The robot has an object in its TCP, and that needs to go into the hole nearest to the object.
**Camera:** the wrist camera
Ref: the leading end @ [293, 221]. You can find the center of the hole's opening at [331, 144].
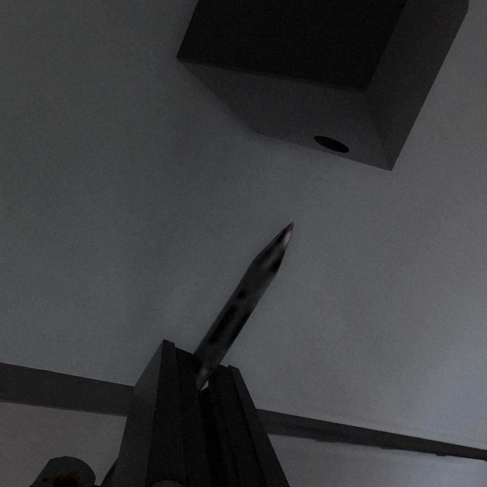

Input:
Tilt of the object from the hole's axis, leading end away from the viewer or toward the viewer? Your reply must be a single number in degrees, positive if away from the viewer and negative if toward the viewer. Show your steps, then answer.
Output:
If it were straight, the object would be seen about 89° from end-on
It's seen about 89° from end-on
Its tail end leans 89 - 89 = 0°
Answer: 0
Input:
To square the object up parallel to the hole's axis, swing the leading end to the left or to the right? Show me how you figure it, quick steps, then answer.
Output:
Leading end at [293, 221]
50 mm back along its center line: [219, 337]
If it were straight, that would be at [236, 348]
The difference has a component of 20.6 px to the left
At about 2.75 px/mm, that's 20.6 / 2.75 = 7.5 mm
Its tail end leans asin(7.5 / 50) = 9° that way, so its leading end points to the right
Answer: left
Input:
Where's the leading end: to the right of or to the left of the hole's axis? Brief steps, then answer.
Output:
Leading end at [293, 221], hole at [331, 144]
Gap along the axis ≈ 28.0 mm
Pushed straight in, it lands at [328, 145]
Its miss has a component of 2.2 px to the left
Scale that way ≈ 3.02 px/mm
Offset = 2.2 / 3.02 = 0.7 mm
Answer: left
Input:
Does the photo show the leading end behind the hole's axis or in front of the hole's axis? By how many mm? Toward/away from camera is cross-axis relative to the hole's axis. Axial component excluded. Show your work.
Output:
Leading end at [293, 221], hole at [331, 144]
Gap along the axis ≈ 28.0 mm
Pushed straight in, it lands at [328, 145]
Its miss has a component of 2.5 px away from the viewer
Scale that way ≈ 0.82 px/mm
Offset = 2.5 / 0.82 = 3.0 mm
Answer: 3.0 mm behind
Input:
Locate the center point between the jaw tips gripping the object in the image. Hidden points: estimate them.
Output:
[188, 383]
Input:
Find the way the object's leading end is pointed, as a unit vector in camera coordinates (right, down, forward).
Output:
[0.53, -0.84, -0.12]
